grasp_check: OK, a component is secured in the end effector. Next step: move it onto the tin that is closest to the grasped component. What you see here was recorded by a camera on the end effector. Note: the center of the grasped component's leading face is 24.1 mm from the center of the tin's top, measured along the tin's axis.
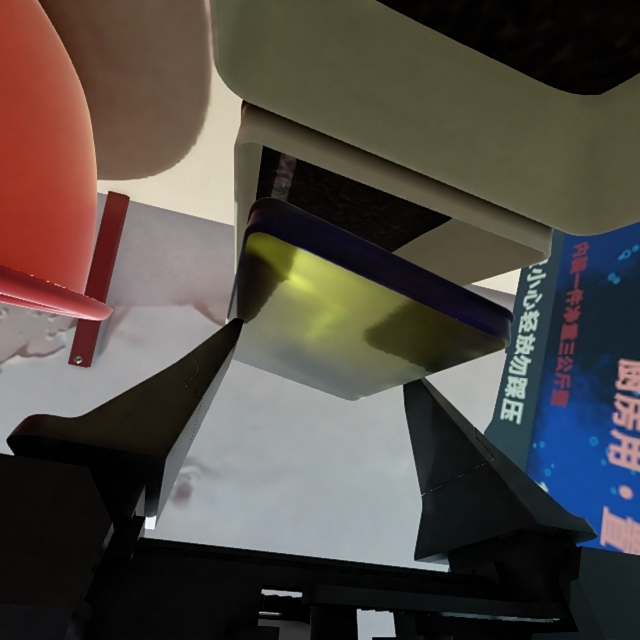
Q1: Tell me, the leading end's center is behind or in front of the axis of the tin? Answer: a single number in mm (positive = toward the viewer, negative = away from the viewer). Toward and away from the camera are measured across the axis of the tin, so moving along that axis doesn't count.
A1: -18.7
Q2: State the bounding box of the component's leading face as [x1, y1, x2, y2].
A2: [222, 184, 526, 387]
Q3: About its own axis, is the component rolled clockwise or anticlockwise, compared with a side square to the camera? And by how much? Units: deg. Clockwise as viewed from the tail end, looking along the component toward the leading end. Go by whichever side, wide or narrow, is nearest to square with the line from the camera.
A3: Clockwise, 15 deg
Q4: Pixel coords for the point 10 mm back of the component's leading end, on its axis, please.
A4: [323, 349]
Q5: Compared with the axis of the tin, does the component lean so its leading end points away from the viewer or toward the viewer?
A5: Away
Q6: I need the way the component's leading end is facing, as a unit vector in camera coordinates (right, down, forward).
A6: [0.24, -0.85, 0.47]
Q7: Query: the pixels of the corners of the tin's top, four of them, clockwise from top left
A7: [231, 127], [564, 256], [372, 314], [233, 276]
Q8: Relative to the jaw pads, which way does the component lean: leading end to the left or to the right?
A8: Right
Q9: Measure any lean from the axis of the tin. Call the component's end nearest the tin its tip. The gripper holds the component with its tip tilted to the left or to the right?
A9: The tip is tilted to the right.
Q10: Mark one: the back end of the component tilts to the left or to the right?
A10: left
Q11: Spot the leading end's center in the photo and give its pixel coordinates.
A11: [328, 330]
